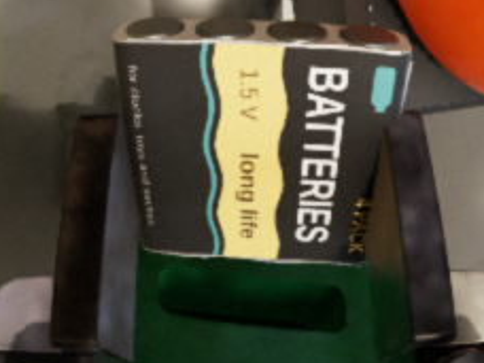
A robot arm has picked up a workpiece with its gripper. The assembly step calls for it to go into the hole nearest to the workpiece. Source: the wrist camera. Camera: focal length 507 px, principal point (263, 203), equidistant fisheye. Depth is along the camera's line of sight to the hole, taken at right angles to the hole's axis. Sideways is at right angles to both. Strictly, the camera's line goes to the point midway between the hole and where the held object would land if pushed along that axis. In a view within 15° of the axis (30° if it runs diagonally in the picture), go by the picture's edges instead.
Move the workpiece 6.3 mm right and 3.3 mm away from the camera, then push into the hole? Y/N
No. Tilt the workpiece's tail end 20° right and 9° toward the camera, pivoting on its leading end. Roll it 6° counterclockwise, as seen from its tail end. Then make that move, and slide it straight in.

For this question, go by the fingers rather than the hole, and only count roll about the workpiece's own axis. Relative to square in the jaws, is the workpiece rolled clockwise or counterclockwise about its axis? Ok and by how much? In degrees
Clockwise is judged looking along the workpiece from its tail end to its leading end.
clockwise, 5°

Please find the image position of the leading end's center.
(256, 243)

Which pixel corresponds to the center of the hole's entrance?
(256, 300)

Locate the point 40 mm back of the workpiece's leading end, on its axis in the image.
(260, 45)

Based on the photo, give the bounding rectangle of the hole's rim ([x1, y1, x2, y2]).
[155, 262, 348, 334]

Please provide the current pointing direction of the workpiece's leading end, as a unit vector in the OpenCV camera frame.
[-0.02, 0.79, 0.61]

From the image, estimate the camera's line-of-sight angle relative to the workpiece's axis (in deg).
48°

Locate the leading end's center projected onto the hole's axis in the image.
(290, 247)
